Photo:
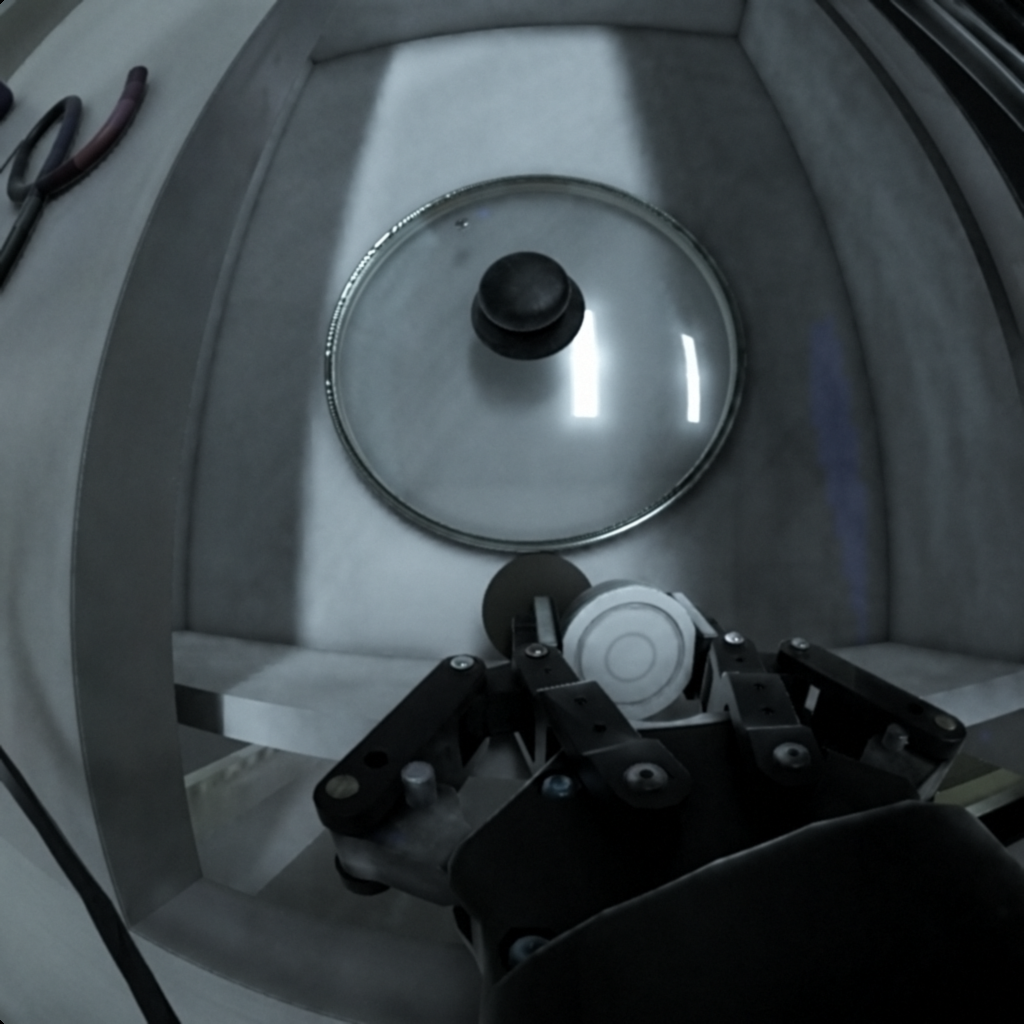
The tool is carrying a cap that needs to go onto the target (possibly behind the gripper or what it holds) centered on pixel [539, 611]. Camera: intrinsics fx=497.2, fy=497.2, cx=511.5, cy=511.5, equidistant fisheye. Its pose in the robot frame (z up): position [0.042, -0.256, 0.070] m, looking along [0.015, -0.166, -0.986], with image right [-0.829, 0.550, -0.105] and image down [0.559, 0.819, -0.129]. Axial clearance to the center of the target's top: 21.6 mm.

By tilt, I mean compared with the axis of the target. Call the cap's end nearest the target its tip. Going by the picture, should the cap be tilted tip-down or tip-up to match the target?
tip-down
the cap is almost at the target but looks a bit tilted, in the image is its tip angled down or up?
its tip is angled up.
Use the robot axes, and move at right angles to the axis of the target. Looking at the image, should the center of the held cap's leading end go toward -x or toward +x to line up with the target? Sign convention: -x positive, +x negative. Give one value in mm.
-17
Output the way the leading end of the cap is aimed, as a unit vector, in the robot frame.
[0.00, -0.22, -0.97]
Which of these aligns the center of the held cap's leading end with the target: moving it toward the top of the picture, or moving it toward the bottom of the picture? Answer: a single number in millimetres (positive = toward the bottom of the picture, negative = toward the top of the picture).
-9
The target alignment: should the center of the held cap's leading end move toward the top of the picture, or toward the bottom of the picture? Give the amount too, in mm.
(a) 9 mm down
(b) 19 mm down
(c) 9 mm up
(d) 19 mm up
c
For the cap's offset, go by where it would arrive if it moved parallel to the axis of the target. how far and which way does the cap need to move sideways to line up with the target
26 mm left
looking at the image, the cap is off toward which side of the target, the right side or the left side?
the right side
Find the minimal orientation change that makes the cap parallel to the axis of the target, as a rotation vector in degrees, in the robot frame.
[13, 0, 0]
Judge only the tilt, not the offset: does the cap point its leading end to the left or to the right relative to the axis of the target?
left
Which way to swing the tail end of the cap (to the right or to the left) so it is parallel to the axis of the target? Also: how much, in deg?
left, 7°
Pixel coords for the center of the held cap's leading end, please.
x=620, y=643
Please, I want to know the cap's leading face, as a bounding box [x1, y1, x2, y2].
[554, 578, 682, 704]
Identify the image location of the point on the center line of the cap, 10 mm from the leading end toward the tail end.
x=628, y=654
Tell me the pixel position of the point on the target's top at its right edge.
x=598, y=611
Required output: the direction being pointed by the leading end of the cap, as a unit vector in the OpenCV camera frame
[-0.02, -0.06, 1.00]
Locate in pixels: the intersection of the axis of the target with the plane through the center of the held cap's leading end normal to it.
x=536, y=616
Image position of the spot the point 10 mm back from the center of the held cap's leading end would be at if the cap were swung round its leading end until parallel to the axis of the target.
x=624, y=648
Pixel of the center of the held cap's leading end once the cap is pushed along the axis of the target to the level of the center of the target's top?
x=613, y=635
